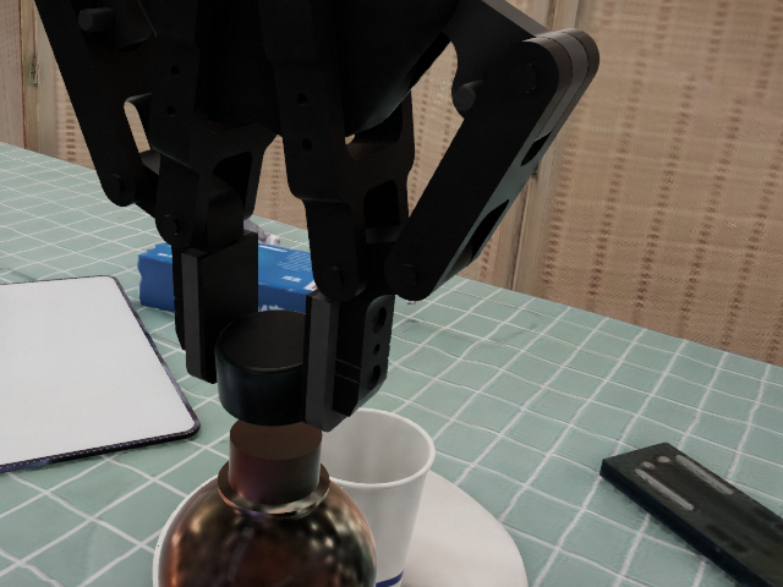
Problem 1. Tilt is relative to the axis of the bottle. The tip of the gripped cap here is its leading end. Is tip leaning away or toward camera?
away

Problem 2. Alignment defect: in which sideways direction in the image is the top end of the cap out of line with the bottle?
Left
